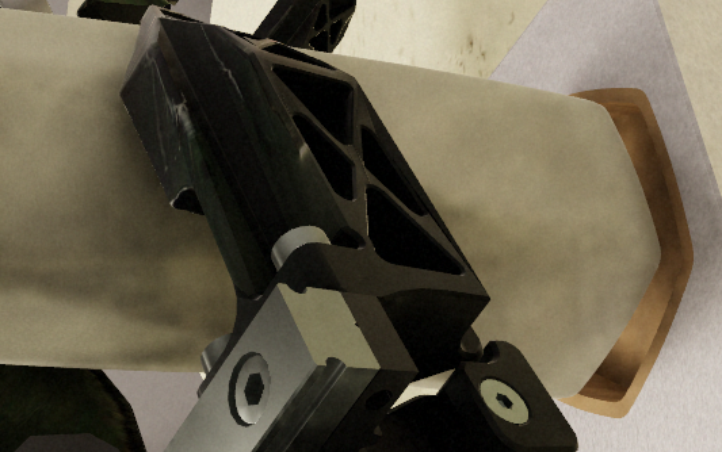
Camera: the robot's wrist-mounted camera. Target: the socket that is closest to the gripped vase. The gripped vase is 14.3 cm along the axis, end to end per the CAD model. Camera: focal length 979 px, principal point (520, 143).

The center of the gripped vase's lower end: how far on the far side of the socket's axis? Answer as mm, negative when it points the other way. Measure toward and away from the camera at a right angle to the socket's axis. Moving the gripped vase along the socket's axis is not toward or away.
1
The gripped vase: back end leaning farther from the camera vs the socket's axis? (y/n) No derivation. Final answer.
No
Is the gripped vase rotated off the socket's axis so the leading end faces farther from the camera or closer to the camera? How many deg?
Farther, 22°
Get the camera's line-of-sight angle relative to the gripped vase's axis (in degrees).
38°
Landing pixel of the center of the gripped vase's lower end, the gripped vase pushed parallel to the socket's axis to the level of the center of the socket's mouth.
(581, 244)
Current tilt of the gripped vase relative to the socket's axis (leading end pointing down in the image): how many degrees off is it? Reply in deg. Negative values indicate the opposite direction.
2
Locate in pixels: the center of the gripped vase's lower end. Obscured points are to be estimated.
(528, 242)
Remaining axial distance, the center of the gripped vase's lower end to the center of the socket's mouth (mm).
15 mm
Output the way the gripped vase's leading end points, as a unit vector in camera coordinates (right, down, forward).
[0.62, 0.15, 0.77]
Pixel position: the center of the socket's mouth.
(582, 246)
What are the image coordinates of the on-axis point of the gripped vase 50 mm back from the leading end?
(372, 225)
